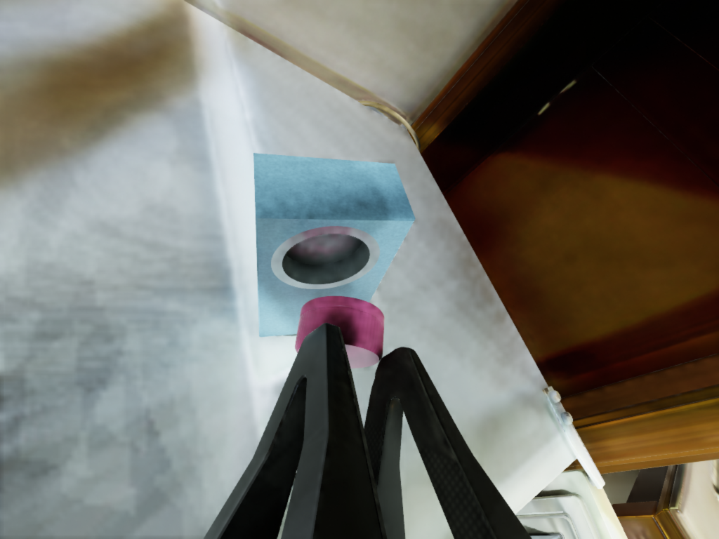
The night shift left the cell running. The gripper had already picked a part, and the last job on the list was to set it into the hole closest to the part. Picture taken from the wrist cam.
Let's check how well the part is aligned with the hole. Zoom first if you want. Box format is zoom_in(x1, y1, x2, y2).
zoom_in(260, 200, 450, 390)
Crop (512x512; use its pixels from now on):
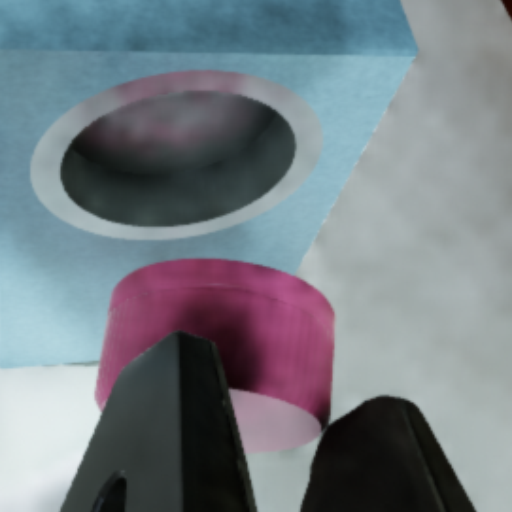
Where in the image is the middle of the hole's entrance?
(180, 166)
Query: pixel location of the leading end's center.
(223, 308)
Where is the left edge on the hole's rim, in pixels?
(62, 186)
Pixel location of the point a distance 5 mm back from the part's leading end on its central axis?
(219, 342)
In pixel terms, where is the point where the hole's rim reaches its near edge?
(166, 93)
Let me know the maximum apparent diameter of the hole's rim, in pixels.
237 px
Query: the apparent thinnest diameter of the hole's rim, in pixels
132 px
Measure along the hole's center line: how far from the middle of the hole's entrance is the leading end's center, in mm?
15 mm
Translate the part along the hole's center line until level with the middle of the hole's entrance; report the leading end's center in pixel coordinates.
(206, 213)
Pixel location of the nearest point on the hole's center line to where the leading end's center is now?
(198, 267)
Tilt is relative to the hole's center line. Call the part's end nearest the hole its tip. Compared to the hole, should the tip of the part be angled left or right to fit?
Left.
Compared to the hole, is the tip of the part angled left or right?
Right.
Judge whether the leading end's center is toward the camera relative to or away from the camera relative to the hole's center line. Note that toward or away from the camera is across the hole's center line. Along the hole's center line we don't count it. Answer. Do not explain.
Away
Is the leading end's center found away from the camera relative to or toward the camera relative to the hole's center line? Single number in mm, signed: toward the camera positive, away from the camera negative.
-14
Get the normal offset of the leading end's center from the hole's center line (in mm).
14 mm
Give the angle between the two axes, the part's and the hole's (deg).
15 degrees
